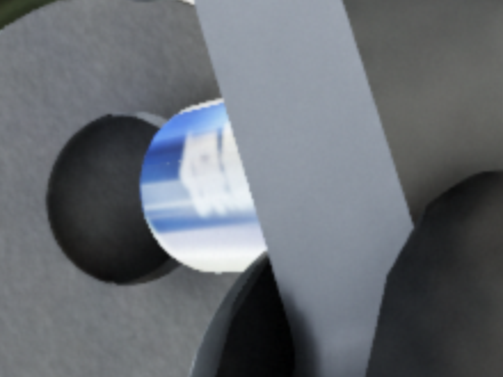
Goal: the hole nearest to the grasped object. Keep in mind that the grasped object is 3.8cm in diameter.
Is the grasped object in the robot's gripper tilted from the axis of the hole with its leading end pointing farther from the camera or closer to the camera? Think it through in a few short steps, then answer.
If it were straight, the grasped object would be seen about 20° from end-on
It's seen about 28° from end-on
Its tail end leans 28 - 20 = 8° farther from the camera, so its leading end points closer to the camera
=> closer

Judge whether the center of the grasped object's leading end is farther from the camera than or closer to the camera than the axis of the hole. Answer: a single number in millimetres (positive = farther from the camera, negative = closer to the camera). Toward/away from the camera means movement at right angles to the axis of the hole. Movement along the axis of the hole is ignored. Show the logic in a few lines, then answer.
Leading end at (213, 186), hole at (131, 196)
Gap along the axis ≈ 5.0 mm
Pushed straight in, it lands at (205, 187)
Its miss has a component of 74.9 px farther from the camera
Scale that way ≈ 4.17 px/mm
Offset = 74.9 / 4.17 = 18.0 mm
=> 18.0

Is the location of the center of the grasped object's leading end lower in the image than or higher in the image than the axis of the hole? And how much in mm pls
higher, 1.1 mm

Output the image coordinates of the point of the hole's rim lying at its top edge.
(128, 111)

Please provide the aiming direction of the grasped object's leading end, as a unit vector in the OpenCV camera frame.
[-0.53, 0.22, 0.82]
